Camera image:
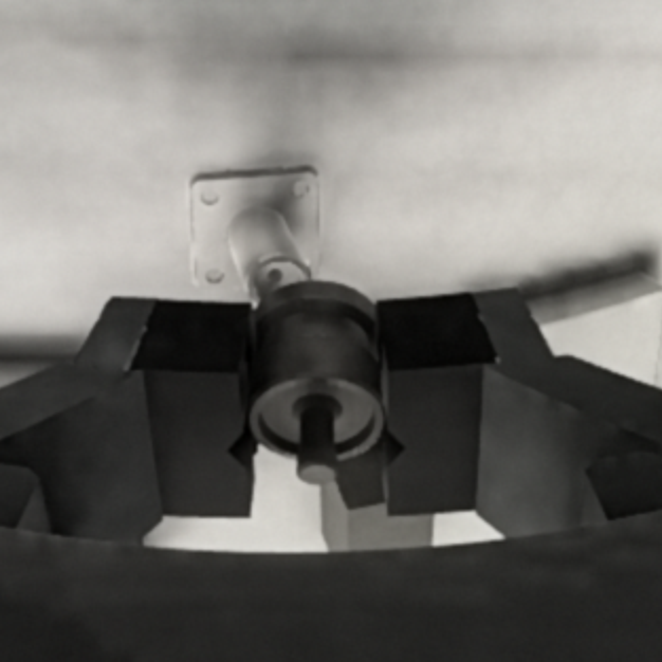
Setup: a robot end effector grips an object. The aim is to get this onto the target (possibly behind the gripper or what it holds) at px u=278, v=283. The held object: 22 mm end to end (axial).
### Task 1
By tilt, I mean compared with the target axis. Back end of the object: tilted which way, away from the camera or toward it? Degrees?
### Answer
Away from the camera, 3°

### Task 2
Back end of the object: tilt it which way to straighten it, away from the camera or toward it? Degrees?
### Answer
Toward the camera, 3°

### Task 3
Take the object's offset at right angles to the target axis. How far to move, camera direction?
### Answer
1 mm toward the camera.

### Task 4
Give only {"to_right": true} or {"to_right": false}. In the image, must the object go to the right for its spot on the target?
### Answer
{"to_right": false}

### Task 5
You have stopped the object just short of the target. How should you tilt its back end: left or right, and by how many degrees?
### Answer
Right, 15°

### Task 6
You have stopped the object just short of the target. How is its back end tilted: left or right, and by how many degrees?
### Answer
Left, 15°

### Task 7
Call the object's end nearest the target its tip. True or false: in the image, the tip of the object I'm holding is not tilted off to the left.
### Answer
True
